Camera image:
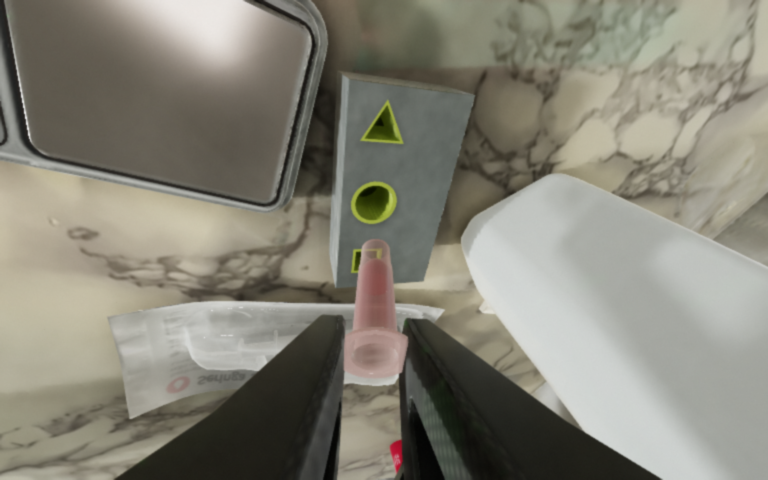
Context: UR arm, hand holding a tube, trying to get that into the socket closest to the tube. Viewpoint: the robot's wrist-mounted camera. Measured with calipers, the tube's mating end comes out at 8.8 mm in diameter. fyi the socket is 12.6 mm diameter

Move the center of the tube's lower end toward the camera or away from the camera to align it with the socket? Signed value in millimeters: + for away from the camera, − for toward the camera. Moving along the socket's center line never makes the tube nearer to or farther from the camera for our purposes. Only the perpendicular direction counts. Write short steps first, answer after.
Leading end at [375, 250], socket at [374, 203]
Gap along the axis ≈ 19.9 mm
Pushed straight in, it lands at [361, 215]
Its miss has a component of 5.7 px away from the camera
Scale that way ≈ 2.62 px/mm
Offset = 5.7 / 2.62 = 2.2 mm
Final answer: -2.2

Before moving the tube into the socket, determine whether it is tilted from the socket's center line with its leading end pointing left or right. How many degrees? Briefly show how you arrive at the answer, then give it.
Leading end at [375, 250]
30 mm back along its center line: [374, 345]
If it were straight, that would be at [411, 339]
The difference has a component of 35.4 px left
At about 5.15 px/mm, that's 35.4 / 5.15 = 6.9 mm
Its tail end leans asin(6.9 / 30) = 13° that way, so its leading end points right
Final answer: right, 13 deg

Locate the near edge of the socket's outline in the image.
[367, 187]

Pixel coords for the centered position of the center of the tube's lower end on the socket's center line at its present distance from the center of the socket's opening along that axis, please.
[390, 236]

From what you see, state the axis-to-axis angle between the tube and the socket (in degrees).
14 deg
